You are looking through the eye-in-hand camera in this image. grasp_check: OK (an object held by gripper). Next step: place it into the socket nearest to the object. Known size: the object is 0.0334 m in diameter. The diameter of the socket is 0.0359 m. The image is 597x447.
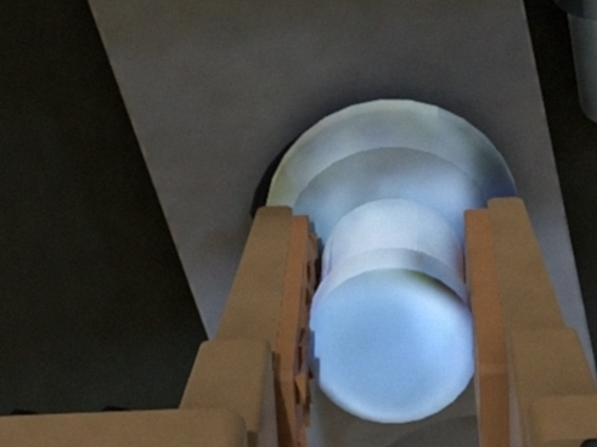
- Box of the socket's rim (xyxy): [249, 102, 506, 316]
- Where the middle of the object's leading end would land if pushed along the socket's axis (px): (382, 184)
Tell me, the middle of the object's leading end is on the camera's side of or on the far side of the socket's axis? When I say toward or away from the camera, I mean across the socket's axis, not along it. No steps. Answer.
Camera's side
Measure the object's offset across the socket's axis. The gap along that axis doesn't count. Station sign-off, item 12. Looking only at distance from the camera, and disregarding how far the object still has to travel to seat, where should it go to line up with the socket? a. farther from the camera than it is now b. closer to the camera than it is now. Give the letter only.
a
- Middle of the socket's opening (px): (379, 213)
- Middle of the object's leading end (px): (393, 218)
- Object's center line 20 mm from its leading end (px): (392, 290)
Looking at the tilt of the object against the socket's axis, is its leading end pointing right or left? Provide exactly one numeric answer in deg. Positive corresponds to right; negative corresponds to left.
+7
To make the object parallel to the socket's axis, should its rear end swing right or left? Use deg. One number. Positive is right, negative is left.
+7
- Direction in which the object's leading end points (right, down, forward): [-0.01, -0.25, 0.97]
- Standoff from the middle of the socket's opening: 7.7 mm
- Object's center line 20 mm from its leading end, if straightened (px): (423, 319)
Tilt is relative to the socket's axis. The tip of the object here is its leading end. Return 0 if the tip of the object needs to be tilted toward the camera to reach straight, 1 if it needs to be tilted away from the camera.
0
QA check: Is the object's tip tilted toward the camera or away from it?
The tip is tilted 14° away from the camera.
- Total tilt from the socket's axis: 16 degrees
